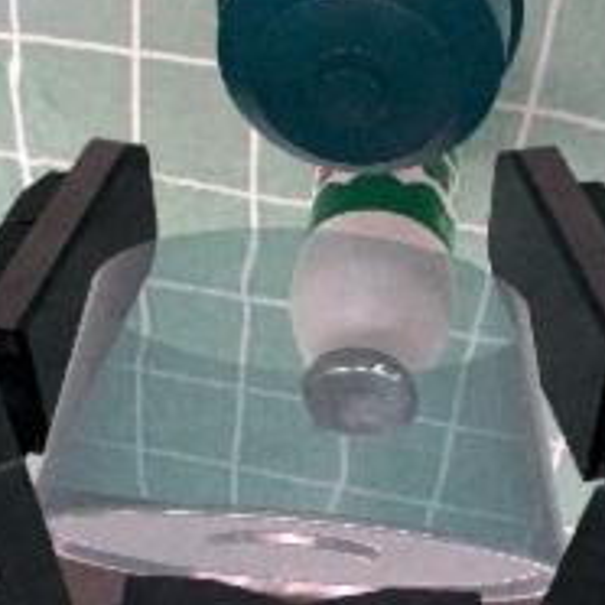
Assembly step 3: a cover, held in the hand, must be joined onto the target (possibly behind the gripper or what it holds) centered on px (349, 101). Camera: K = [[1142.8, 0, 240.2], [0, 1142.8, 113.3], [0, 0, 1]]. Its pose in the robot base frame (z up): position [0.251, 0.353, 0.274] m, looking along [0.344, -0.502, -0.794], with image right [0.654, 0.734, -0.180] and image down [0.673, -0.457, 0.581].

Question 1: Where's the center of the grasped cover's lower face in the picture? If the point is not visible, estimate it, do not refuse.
(306, 312)

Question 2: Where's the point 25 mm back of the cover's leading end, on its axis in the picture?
(292, 551)

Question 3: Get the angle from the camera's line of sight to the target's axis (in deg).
35.5°

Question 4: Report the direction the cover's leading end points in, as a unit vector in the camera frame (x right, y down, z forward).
[0.09, -0.88, 0.47]

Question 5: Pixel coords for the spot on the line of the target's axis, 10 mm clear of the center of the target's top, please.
(342, 144)

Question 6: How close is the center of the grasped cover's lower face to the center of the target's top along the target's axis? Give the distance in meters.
0.043 m

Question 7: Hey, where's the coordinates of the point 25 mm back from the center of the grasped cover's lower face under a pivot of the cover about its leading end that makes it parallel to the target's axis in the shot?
(270, 504)

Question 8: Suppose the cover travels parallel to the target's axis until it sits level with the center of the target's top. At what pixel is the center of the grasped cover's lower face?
(348, 91)

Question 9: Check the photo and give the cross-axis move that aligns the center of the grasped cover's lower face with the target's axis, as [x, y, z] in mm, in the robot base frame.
[1.4, -0.8, 0.0]

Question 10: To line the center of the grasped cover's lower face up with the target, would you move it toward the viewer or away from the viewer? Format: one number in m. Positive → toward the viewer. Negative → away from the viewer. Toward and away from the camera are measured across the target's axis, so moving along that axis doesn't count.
-0.002

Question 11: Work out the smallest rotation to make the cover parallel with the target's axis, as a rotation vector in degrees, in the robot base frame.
[-14, -22, 0]

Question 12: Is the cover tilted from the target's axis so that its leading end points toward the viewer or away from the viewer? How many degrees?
toward, 25.0°

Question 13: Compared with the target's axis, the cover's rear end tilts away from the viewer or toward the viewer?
away

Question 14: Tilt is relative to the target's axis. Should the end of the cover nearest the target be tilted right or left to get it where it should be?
right

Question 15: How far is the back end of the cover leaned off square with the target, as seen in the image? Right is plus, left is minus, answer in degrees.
6.7°
